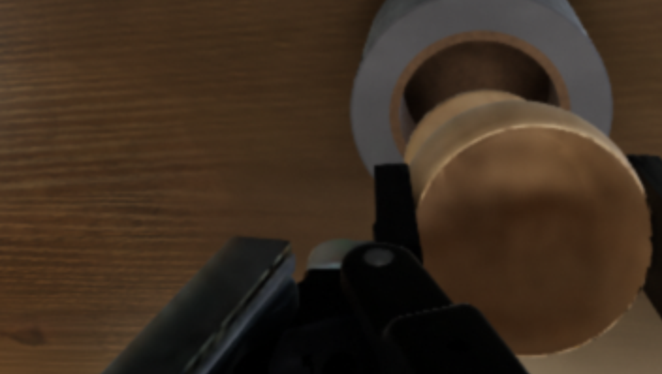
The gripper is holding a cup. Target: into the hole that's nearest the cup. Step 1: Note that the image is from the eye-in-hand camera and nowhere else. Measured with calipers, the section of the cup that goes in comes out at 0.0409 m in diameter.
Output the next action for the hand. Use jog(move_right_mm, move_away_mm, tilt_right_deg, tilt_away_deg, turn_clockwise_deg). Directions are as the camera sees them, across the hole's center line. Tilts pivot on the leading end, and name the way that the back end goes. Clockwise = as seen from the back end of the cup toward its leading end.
jog(0.3, -0.1, -7, 11, 0)
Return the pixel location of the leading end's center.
[483, 168]
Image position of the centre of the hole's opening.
[478, 116]
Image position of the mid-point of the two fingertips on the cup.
[510, 196]
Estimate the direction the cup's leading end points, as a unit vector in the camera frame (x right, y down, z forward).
[0.01, -0.15, 0.99]
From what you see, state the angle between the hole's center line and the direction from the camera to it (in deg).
22°
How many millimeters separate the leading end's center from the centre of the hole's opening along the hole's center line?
34.3 mm
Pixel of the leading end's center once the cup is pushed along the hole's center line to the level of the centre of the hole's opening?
[478, 117]
